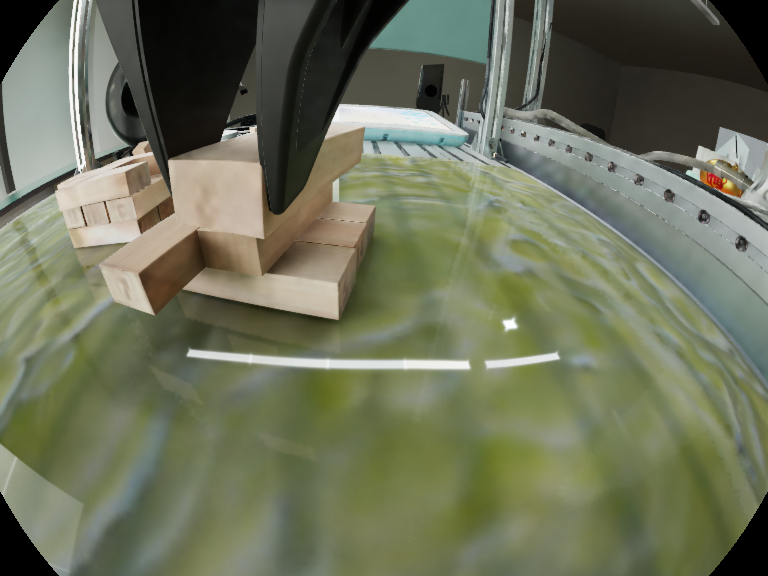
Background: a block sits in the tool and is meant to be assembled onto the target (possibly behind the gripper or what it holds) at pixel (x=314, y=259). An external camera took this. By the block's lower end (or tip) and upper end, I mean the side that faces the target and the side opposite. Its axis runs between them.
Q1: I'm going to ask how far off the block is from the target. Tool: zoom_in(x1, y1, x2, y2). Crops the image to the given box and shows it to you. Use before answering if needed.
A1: zoom_in(150, 80, 480, 410)
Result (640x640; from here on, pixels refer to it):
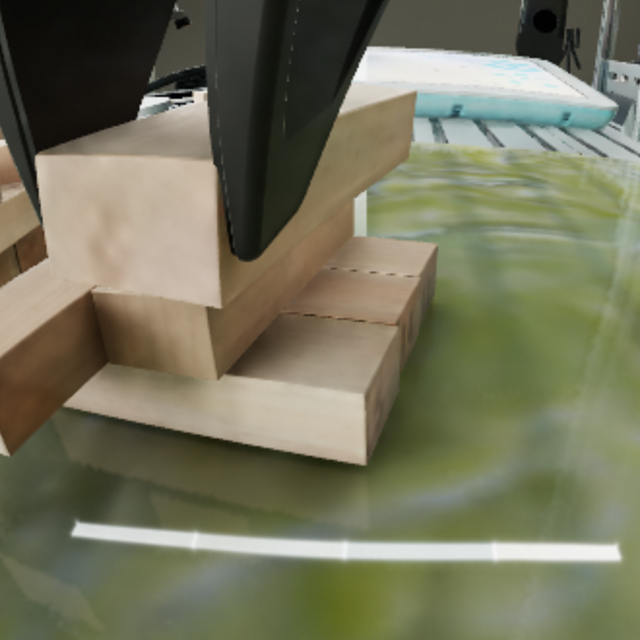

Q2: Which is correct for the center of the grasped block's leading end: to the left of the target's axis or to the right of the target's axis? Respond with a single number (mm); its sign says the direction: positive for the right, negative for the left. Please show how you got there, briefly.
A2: Lower end at (277, 194), target at (318, 348)
Gap along the axis ≈ 28.1 mm
Pushed straight on, it lands at (287, 350)
Its miss has a component of 30.7 px to the left
Scale that way ≈ 5.61 px/mm
Offset = 30.7 / 5.61 = 5.5 mm
Answer: -5.5

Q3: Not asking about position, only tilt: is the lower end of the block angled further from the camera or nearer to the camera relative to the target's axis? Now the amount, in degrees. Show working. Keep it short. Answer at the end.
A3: If it were straight, the block would be seen about 76° from end-on
It's seen about 74° from end-on
Its upper end leans 76 - 74 = 2° nearer to the camera, so its lower end points further from the camera
Answer: 2° further

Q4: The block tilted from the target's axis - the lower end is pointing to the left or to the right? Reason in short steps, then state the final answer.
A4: Lower end at (277, 194)
10 mm back along its center line: (279, 132)
If it were straight, that would be at (274, 132)
The difference has a component of 4.3 px to the right
At about 6.61 px/mm, that's 4.3 / 6.61 = 0.7 mm
Its upper end leans asin(0.7 / 10) = 4° that way, so its lower end points to the left
Answer: Left
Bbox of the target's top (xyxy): [223, 310, 403, 397]
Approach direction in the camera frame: [-0.07, 0.82, 0.57]
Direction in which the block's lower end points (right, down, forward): [-0.14, 0.80, 0.58]
